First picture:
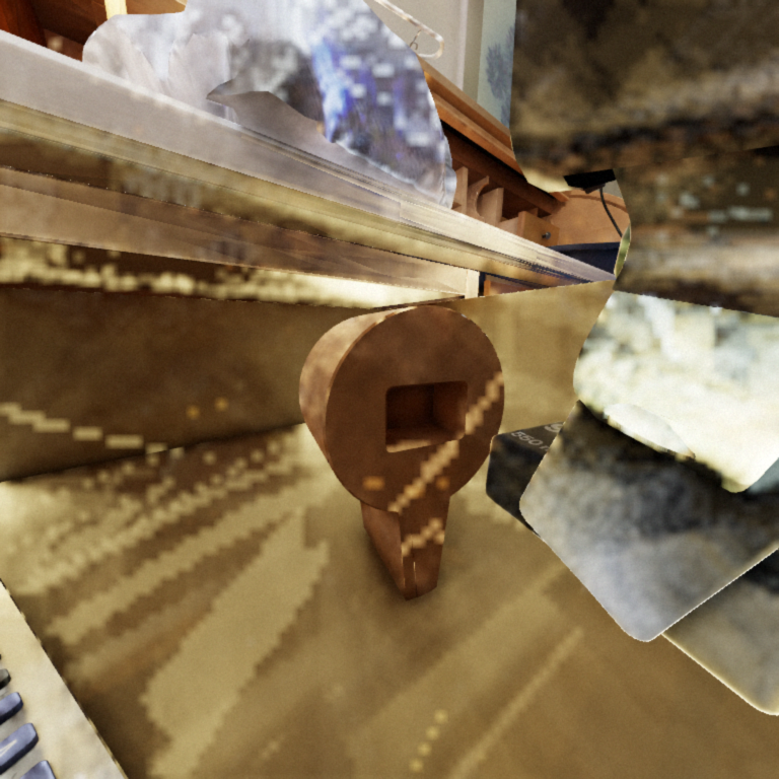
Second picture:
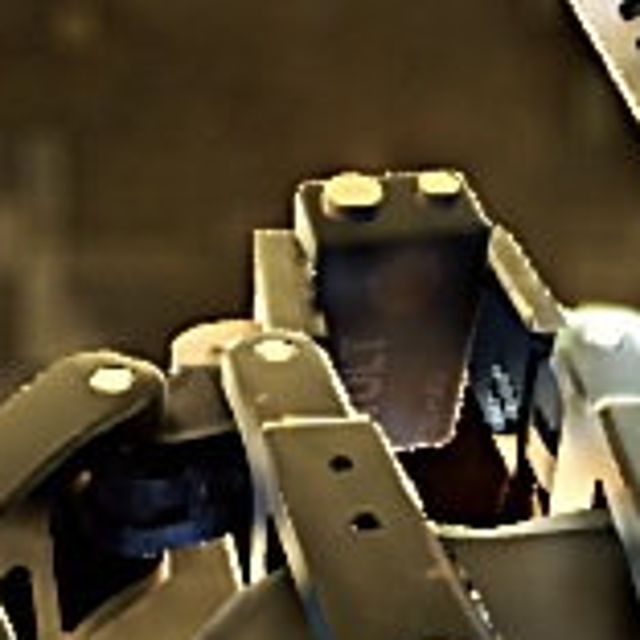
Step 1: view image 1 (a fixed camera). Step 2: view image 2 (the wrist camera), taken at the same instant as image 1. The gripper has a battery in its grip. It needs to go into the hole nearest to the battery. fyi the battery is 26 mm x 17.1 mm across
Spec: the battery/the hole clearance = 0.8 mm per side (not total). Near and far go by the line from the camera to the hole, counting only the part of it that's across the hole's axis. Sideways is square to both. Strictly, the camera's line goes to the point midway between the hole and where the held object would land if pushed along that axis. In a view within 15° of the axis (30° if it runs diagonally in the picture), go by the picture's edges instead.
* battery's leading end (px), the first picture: (522, 455)
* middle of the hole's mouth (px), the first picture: (428, 415)
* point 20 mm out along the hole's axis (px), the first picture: (478, 437)
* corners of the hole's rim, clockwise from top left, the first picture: (385, 386), (468, 379), (464, 438), (385, 453)
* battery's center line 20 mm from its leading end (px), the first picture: (606, 500)
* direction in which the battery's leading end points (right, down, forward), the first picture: [-0.42, -0.24, 0.87]
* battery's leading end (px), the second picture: (367, 420)
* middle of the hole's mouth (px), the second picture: (458, 508)
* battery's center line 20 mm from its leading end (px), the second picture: (379, 333)
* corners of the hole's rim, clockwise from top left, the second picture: (372, 477), (515, 457), (545, 537), (396, 562)
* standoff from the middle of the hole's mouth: 18.6 mm
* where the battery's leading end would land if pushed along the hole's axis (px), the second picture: (357, 485)
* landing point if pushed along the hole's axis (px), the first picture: (472, 432)
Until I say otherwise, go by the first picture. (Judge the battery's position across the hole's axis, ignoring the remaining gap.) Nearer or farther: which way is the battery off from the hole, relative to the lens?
Farther
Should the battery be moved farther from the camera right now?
No
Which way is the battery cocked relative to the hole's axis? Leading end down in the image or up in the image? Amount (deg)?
4° up
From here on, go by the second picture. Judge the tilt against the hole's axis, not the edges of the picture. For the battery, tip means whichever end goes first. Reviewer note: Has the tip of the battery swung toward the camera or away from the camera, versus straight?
The tip has swung 4° toward the camera.
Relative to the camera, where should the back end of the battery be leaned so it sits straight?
Toward the camera
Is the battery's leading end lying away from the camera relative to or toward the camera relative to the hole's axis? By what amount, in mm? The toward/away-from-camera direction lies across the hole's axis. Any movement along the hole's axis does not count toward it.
0.5 mm away
